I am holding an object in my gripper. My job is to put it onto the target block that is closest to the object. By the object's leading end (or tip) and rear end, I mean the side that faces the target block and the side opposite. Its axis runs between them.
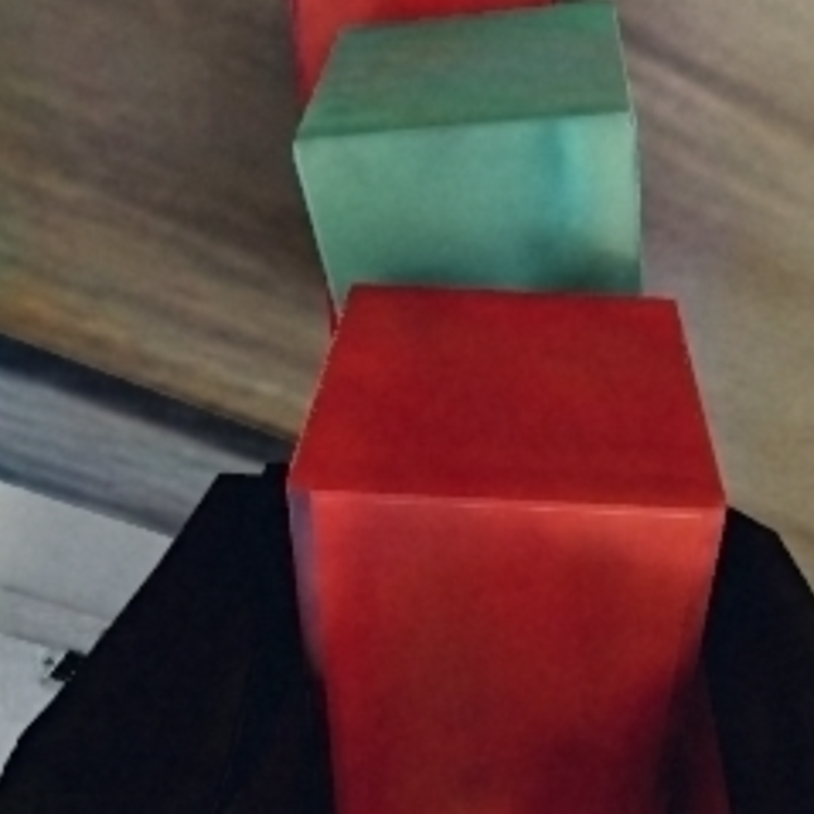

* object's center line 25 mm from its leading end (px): (495, 726)
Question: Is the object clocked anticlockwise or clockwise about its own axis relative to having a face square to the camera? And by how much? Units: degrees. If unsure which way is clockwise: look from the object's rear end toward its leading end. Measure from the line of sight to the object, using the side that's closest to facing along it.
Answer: 0°
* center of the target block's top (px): (500, 389)
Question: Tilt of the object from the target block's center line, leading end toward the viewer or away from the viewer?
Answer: away
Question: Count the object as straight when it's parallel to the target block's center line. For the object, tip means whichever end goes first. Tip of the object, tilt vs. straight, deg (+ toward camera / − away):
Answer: -8°
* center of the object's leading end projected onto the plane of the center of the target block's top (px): (504, 493)
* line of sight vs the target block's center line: 41°
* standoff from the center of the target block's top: 5.5 mm
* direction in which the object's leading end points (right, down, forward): [0.03, -0.49, 0.87]
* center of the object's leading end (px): (502, 530)
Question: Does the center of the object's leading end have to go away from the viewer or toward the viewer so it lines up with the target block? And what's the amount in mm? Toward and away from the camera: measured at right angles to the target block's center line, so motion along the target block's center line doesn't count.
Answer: toward, 15.6 mm
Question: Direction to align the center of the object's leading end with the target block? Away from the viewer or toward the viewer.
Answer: toward
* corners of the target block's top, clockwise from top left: (284, 142), (638, 107), (655, 568), (407, 580)
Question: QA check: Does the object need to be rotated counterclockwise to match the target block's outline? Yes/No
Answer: Yes
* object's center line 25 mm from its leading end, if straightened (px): (493, 748)
